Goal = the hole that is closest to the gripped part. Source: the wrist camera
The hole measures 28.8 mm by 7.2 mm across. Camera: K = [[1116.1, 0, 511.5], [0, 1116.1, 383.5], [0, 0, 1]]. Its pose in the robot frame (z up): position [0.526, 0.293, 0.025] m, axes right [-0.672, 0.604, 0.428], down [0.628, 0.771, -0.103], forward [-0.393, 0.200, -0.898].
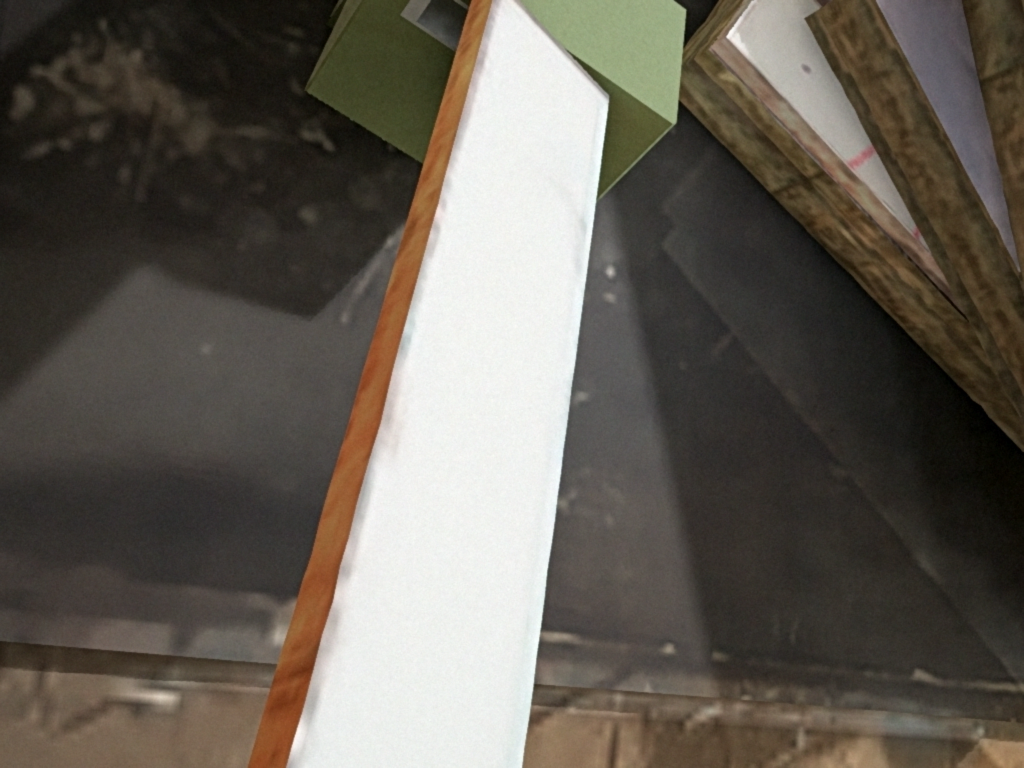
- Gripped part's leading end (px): (542, 49)
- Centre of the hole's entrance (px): (500, 55)
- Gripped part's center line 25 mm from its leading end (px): (523, 142)
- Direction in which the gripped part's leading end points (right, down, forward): [0.13, -0.75, 0.64]

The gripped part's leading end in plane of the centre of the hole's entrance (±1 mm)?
Yes
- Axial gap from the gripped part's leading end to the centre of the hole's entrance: 1 mm
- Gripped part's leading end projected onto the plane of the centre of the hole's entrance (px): (542, 47)

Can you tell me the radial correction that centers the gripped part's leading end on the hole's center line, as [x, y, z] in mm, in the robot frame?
[4.3, -3.3, -5.3]

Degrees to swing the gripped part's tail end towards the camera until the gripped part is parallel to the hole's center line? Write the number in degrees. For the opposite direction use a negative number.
1

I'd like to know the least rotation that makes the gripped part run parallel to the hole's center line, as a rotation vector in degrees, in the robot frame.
[1, 0, -1]

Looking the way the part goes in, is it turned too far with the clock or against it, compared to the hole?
With it

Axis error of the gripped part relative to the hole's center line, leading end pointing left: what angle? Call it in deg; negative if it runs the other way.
1

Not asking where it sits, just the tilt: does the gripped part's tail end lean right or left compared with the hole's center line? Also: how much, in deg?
1° right

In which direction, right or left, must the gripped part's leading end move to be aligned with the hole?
Left

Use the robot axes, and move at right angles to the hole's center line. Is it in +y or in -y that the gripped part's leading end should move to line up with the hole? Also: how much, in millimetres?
3 mm -y

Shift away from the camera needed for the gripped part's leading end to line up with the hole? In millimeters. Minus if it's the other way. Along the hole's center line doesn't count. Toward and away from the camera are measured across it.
4

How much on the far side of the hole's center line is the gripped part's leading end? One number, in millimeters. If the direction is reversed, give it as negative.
-4
